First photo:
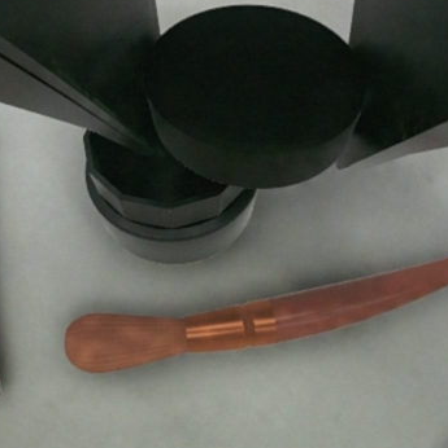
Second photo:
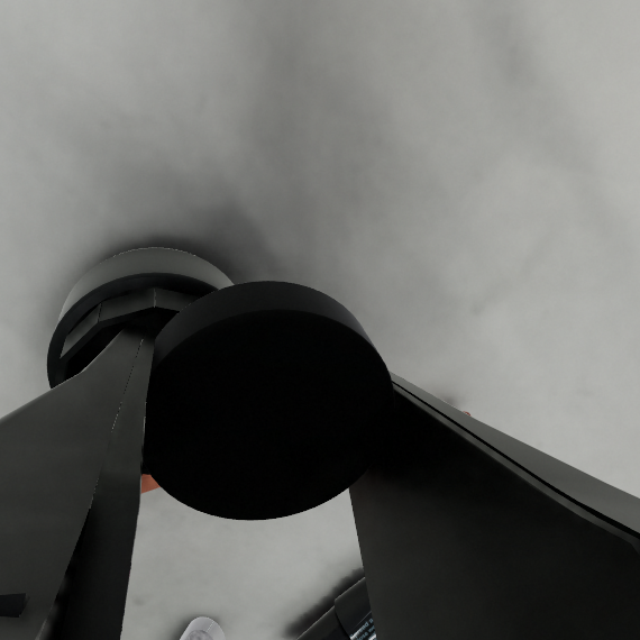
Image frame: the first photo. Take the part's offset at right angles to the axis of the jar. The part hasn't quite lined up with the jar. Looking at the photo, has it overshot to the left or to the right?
It has overshot to the right.
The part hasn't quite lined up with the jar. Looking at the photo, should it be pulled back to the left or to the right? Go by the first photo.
It should be pulled back to the left.
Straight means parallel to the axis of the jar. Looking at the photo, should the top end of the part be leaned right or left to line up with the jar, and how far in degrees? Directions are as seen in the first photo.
Right, 3°
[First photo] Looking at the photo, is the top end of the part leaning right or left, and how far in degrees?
Left, 3°
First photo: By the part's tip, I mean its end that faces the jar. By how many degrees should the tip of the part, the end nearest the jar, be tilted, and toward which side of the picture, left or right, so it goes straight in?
3° to the left
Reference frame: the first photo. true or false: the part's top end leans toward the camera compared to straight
true
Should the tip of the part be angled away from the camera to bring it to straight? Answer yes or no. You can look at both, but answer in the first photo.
no
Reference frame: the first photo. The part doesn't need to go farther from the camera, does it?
No, it doesn't.
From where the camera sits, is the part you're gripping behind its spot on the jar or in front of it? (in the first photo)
Behind
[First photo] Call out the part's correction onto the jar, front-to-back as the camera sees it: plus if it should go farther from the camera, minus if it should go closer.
-6.1 mm
